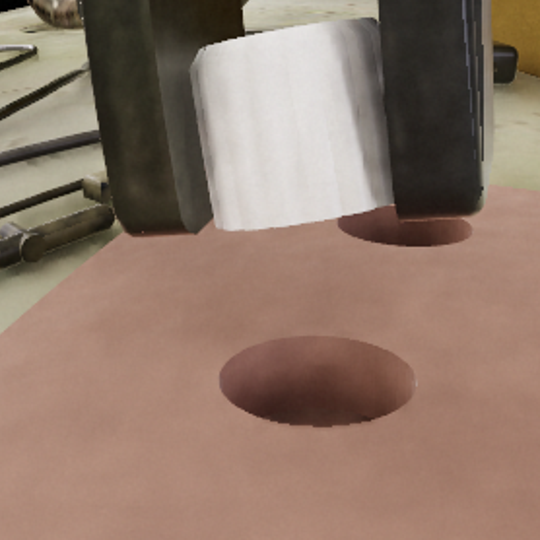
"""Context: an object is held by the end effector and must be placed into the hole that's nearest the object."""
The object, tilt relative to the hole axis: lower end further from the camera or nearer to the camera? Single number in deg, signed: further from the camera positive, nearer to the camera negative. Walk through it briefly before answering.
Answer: If it were straight, the object would be seen about 71° from end-on
It's seen about 80° from end-on
Its top leans 80 - 71 = 9° further from the camera, so its lower end points nearer to the camera
Final answer: -9

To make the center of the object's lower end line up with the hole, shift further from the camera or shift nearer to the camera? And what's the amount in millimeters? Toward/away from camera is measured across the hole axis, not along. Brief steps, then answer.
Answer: Lower end at (315, 204), hole at (317, 376)
Gap along the axis ≈ 18.4 mm
Pushed straight in, it lands at (317, 378)
Its miss has a component of 1.7 px nearer to the camera
Scale that way ≈ 5.13 px/mm
Offset = 1.7 / 5.13 = 0.3 mm
Final answer: further, 0.3 mm

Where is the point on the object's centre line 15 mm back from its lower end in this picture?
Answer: (289, 41)
